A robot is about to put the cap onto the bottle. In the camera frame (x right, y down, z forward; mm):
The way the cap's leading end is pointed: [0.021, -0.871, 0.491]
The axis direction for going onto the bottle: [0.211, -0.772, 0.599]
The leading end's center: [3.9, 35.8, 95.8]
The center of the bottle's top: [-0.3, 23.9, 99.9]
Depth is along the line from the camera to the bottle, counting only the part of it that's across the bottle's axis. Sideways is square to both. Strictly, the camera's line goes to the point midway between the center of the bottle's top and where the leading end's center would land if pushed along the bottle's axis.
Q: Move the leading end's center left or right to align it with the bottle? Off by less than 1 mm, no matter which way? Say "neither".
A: Left
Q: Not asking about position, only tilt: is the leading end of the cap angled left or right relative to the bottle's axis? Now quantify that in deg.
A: Left, 11.3°
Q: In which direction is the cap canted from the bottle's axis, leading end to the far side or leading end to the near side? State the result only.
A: Near side
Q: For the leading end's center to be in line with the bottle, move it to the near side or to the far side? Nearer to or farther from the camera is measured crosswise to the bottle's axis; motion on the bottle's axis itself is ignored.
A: Near side
